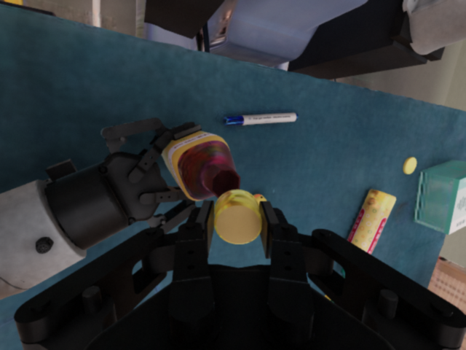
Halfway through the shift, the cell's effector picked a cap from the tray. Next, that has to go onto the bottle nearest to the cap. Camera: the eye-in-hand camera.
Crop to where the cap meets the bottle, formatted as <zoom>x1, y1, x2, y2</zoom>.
<zoom>170, 160, 270, 260</zoom>
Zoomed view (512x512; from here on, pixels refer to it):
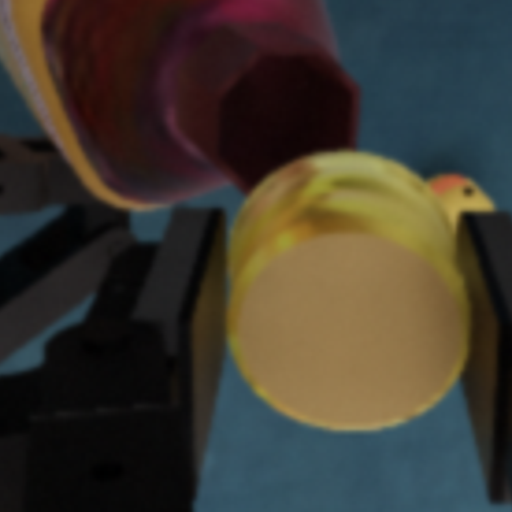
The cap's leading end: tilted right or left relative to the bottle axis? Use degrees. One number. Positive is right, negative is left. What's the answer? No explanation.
23
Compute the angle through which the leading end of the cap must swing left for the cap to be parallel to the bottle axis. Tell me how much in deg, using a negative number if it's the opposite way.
23
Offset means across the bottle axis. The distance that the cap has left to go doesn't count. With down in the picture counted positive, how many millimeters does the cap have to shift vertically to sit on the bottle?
-12.9 mm
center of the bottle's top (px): [286, 123]
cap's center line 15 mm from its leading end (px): [344, 304]
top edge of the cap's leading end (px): [343, 148]
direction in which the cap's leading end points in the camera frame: [0.00, -0.28, 0.96]
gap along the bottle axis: 2.45 cm
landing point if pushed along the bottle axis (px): [281, 199]
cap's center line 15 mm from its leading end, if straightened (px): [389, 297]
